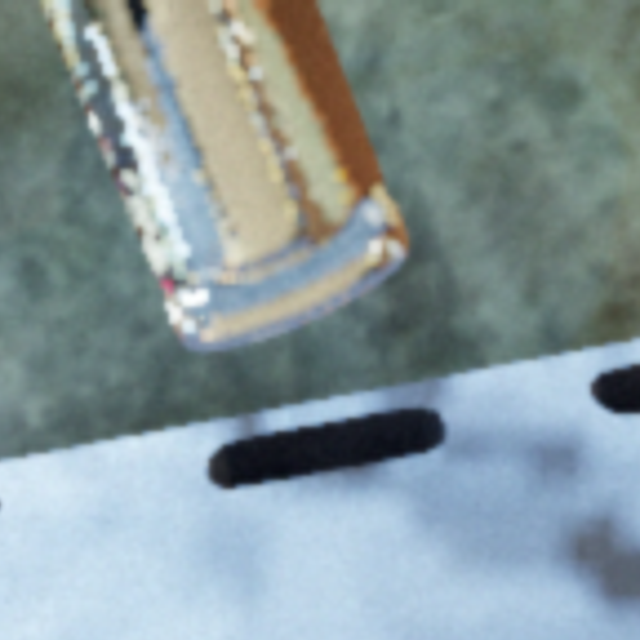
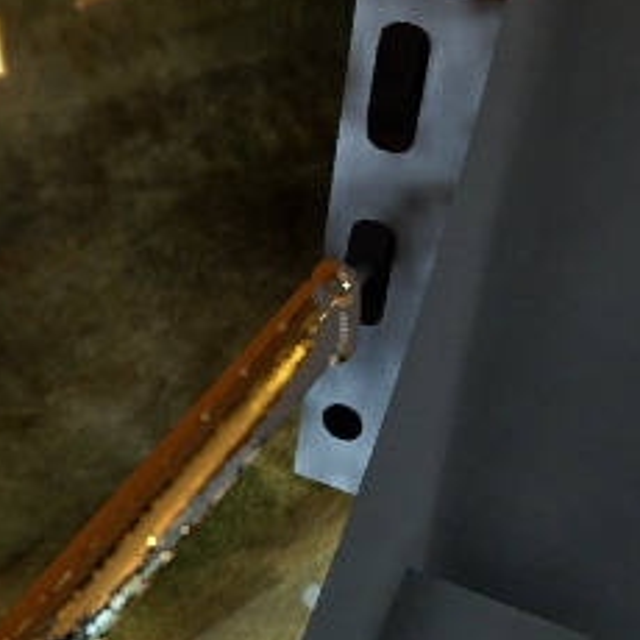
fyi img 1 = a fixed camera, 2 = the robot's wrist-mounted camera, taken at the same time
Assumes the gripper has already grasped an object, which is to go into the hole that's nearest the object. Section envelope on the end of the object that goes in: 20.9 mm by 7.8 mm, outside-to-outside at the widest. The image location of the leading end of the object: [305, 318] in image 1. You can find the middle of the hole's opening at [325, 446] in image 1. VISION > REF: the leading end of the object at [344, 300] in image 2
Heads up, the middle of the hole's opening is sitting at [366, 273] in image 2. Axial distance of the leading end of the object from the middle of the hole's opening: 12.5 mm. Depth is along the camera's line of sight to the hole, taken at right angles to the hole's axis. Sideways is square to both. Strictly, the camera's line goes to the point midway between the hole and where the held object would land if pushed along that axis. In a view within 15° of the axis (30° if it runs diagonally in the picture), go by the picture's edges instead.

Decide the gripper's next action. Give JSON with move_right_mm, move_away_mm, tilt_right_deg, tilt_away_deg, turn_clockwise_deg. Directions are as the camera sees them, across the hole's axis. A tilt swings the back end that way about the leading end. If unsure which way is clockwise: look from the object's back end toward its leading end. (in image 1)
{"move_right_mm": -0.2, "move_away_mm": 0.3, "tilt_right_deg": 12, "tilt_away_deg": -6, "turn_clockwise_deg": 2}
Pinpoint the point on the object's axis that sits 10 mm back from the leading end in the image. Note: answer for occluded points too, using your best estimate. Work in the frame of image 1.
[259, 204]
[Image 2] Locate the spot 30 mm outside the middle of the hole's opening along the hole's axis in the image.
[302, 347]
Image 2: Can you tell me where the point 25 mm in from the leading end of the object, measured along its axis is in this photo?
[268, 390]
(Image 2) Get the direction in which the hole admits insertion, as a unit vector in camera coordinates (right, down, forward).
[0.30, -0.41, 0.86]
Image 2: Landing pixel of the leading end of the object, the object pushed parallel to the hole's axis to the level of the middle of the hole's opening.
[368, 273]
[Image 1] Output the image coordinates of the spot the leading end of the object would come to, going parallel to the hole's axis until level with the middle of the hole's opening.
[327, 447]
